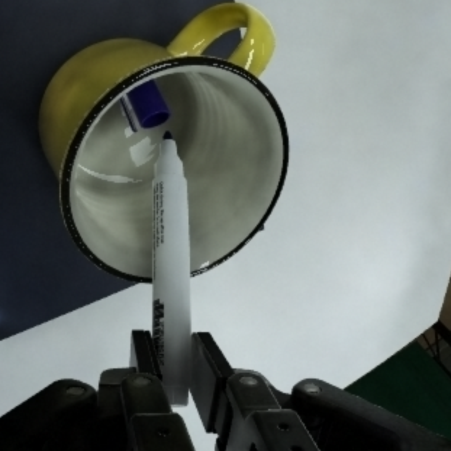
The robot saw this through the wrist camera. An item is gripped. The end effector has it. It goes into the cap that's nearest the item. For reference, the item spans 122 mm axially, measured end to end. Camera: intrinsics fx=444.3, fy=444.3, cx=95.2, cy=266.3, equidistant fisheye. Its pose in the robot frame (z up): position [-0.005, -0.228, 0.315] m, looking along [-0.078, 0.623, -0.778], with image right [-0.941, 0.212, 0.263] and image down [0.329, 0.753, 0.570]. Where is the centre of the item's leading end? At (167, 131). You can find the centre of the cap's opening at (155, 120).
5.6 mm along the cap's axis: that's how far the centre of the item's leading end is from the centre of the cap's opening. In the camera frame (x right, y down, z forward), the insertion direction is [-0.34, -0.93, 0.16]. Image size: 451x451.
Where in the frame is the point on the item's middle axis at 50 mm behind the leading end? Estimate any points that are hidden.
(170, 226)
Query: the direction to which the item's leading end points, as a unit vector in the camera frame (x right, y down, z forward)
[0.05, -0.93, 0.37]
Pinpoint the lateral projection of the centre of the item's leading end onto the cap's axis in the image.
(160, 130)
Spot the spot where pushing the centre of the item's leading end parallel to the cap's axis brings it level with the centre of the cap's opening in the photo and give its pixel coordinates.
(162, 121)
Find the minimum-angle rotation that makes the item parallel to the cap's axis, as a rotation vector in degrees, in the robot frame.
[-12, -17, 15]
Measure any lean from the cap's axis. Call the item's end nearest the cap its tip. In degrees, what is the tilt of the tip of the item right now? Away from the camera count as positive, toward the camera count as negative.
+19°
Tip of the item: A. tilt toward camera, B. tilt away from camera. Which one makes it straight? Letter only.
A
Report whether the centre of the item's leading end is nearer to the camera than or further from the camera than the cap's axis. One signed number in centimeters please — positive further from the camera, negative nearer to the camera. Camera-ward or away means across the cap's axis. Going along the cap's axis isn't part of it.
0.5
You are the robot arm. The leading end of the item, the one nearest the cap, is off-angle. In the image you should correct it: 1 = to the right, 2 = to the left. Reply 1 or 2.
2
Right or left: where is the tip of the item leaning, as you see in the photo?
right
